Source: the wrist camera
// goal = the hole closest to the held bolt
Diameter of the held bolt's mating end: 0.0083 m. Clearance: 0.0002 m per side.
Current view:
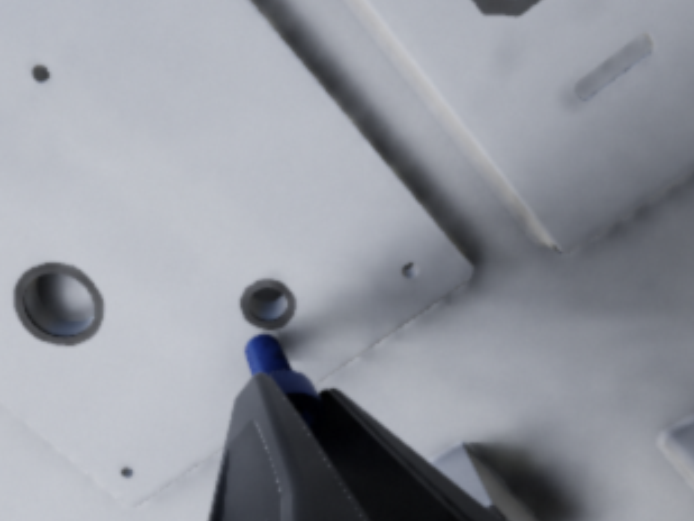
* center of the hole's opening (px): (267, 305)
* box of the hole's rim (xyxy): [248, 287, 287, 322]
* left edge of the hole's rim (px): (248, 305)
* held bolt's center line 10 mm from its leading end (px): (271, 371)
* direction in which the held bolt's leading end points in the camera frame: [-0.12, -0.27, 0.96]
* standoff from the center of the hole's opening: 1.7 mm
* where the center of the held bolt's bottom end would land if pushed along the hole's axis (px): (261, 344)
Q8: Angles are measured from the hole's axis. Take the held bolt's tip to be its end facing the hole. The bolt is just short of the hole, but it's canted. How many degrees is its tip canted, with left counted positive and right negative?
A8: +12°
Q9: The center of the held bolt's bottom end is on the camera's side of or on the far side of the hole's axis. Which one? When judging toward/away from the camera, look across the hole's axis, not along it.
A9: far side
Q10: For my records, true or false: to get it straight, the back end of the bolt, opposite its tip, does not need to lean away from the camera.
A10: False
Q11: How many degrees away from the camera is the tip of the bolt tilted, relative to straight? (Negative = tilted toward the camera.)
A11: 4°
